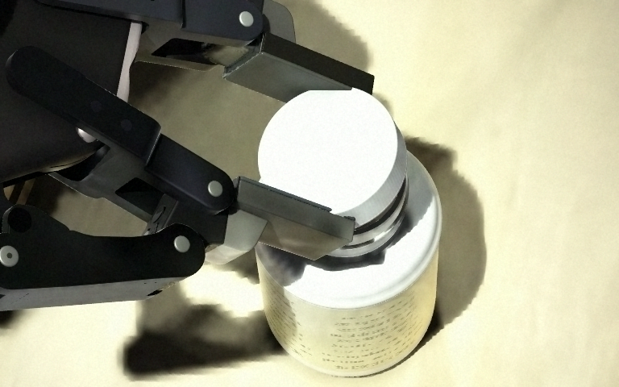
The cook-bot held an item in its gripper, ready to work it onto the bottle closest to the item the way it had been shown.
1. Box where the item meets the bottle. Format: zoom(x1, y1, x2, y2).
zoom(250, 70, 480, 300)
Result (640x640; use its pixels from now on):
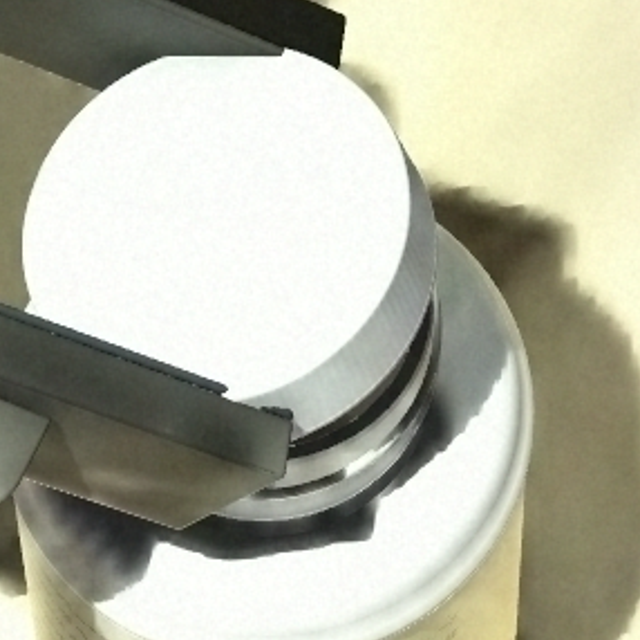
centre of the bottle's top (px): (261, 304)
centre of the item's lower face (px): (241, 269)
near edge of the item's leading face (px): (248, 452)
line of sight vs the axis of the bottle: 24°
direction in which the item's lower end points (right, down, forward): [0.26, 0.41, 0.87]
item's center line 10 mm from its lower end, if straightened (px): (239, 227)
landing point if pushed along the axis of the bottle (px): (243, 304)

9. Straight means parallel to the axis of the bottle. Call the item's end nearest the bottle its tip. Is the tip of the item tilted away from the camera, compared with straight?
No

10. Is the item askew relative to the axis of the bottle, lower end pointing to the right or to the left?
right

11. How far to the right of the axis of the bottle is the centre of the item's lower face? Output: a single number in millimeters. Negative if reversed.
-2

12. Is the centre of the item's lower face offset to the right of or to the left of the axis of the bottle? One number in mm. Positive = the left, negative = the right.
2
